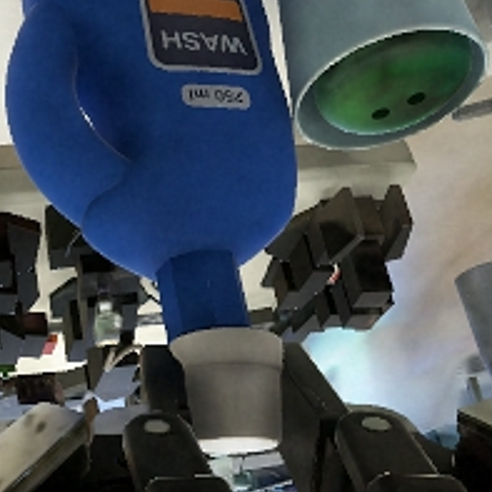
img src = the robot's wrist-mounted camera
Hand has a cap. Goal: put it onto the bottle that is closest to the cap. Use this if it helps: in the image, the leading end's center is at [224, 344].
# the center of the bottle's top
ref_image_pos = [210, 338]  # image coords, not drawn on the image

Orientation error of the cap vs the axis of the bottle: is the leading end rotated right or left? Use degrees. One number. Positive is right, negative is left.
7
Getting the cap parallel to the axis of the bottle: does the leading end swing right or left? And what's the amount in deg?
7 degrees left
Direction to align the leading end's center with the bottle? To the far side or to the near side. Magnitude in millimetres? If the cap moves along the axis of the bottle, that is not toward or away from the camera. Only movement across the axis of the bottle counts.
3.7 mm to the far side
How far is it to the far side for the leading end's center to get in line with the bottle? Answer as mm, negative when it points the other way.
3.7
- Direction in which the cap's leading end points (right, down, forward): [0.01, -0.94, 0.35]
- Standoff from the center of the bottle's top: 3.3 mm
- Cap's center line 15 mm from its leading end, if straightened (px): [237, 408]
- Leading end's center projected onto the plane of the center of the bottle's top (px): [221, 331]
